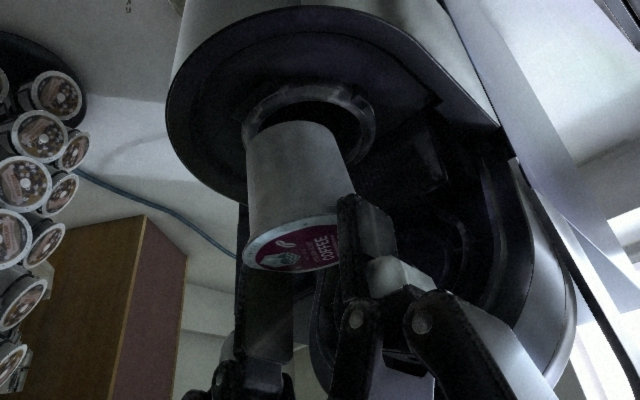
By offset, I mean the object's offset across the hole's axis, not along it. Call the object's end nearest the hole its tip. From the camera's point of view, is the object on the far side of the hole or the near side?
The near side
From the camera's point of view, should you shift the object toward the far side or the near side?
The far side
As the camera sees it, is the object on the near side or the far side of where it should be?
the near side
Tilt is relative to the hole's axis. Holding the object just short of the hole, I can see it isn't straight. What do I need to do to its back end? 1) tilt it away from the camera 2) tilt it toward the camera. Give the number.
2
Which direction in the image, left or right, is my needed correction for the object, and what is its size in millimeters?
Right, 8.2 mm
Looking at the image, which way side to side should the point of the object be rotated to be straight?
Right
